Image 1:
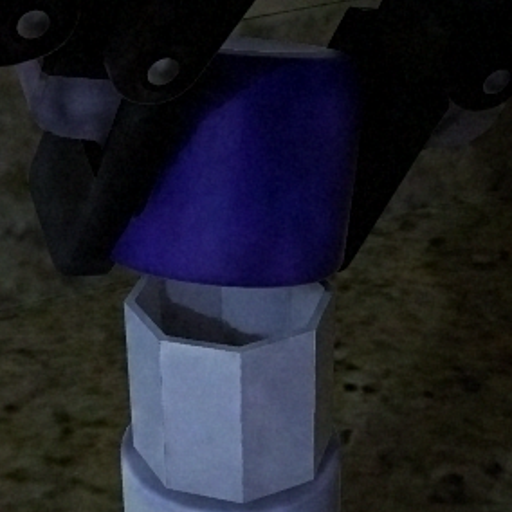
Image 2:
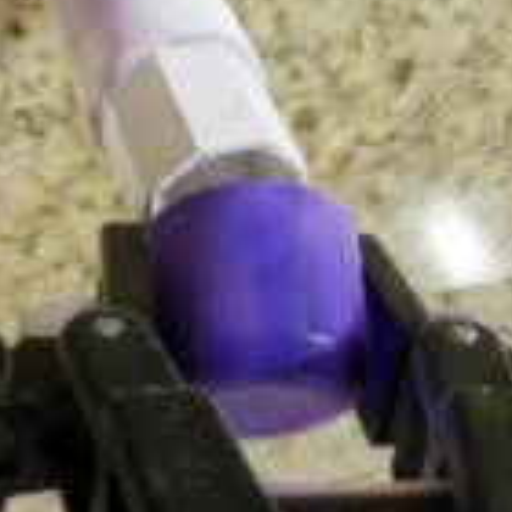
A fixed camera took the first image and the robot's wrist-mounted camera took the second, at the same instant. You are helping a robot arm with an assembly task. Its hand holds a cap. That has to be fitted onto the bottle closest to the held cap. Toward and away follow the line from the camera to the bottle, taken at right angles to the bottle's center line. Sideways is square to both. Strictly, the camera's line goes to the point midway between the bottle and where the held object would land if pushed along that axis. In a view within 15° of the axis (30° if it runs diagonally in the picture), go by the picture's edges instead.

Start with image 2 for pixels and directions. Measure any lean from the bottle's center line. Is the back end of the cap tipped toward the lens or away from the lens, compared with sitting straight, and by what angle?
Away from the lens, 6.0°
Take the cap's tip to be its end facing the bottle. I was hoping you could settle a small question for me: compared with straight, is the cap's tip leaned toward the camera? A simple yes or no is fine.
Yes
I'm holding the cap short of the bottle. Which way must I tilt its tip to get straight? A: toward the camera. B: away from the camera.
B
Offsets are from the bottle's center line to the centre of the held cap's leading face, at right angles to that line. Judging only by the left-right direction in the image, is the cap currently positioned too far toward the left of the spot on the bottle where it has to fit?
No
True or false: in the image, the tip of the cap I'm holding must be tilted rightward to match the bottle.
False
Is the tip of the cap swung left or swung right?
It's swung right.
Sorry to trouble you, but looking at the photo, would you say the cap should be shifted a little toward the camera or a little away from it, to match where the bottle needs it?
toward
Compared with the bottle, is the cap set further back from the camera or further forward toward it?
Further back
